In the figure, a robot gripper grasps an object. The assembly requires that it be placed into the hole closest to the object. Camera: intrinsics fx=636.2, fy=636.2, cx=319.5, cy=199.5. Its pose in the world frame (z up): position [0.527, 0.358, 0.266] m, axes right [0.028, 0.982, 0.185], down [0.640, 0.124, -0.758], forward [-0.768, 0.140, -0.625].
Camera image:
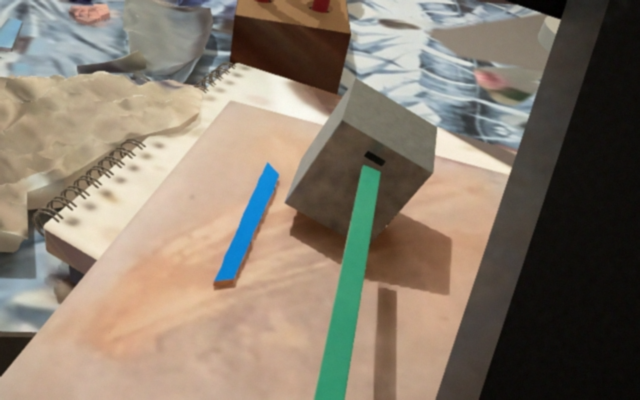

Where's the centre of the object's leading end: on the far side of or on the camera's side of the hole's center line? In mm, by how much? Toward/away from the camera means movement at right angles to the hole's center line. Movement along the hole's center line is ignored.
far side, 2.4 mm

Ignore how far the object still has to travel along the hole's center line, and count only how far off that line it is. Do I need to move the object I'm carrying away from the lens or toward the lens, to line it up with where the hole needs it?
I need to move it toward the lens.
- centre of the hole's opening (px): (374, 158)

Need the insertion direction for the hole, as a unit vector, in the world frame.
[-0.98, 0.22, 0.00]
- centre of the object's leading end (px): (371, 170)

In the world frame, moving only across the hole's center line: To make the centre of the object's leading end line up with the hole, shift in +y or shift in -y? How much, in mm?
+y, 0.3 mm
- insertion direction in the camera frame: [0.19, -0.60, 0.78]

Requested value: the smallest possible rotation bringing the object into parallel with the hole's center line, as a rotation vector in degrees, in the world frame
[3, 12, 0]

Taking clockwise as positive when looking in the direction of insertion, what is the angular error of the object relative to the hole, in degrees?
-11°

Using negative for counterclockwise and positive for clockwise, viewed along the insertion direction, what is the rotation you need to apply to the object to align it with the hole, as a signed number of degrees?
+11°

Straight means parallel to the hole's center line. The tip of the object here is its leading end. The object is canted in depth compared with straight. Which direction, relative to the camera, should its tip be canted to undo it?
Toward the camera

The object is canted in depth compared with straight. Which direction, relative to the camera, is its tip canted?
Away from the camera
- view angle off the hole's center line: 34°

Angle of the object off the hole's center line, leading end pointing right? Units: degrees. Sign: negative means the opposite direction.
-1
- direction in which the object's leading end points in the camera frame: [0.14, -0.43, 0.89]

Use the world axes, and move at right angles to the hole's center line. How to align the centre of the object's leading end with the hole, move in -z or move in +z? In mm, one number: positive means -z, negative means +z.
-2.4
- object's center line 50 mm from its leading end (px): (362, 218)
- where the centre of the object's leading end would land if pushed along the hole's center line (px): (372, 162)
